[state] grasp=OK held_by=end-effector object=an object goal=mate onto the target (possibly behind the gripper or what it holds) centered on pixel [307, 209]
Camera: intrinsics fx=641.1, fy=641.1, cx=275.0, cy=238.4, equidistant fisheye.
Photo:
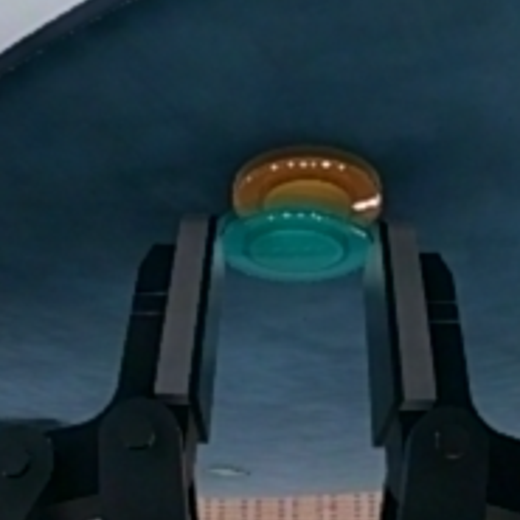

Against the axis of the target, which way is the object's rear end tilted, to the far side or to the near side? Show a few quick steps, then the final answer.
If it were straight, the object would be seen about 59° from end-on
It's seen about 62° from end-on
Its rear end leans 62 - 59 = 3° to the far side, so its leading end points to the near side
Answer: far side
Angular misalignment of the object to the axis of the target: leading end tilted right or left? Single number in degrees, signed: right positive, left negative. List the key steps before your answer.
Leading end at (296, 227)
10 mm back along its center line: (295, 273)
If it were straight, that would be at (296, 272)
The difference has a component of 0.8 px left
At about 5.29 px/mm, that's 0.8 / 5.29 = 0.2 mm
Its rear end leans asin(0.2 / 10) = 1° that way, so its leading end points right
Answer: 1
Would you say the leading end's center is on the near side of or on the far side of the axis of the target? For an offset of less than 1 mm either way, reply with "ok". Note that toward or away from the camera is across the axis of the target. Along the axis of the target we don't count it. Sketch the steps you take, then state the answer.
Leading end at (296, 227), target at (307, 209)
Gap along the axis ≈ 5.2 mm
Pushed straight on, it lands at (296, 204)
Its miss has a component of 5.2 px to the near side
Scale that way ≈ 2.68 px/mm
Offset = 5.2 / 2.68 = 1.9 mm
Answer: near side
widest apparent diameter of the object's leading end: 154 px
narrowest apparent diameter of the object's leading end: 72 px
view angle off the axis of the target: 57°
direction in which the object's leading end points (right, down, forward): [0.04, -0.89, 0.45]
